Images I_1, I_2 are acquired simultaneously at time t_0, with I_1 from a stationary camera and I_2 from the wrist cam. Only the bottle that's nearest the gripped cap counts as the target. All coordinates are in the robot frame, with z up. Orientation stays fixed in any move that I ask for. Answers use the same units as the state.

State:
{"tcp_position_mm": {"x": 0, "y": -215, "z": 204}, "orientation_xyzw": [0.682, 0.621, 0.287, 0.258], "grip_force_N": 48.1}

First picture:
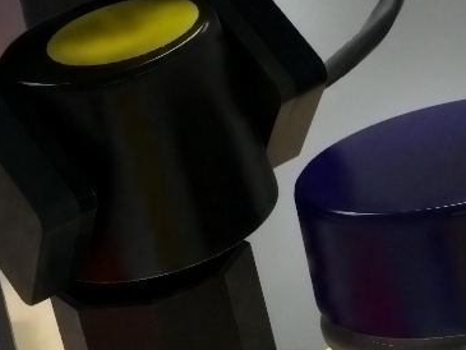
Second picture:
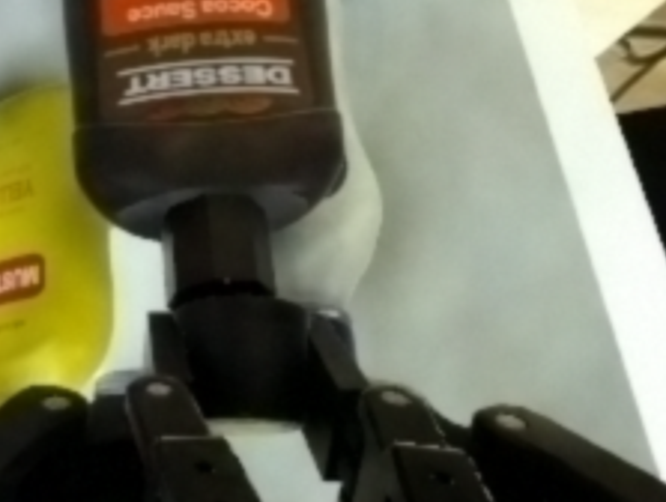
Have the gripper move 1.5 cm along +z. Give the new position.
{"x": 0, "y": -215, "z": 219}
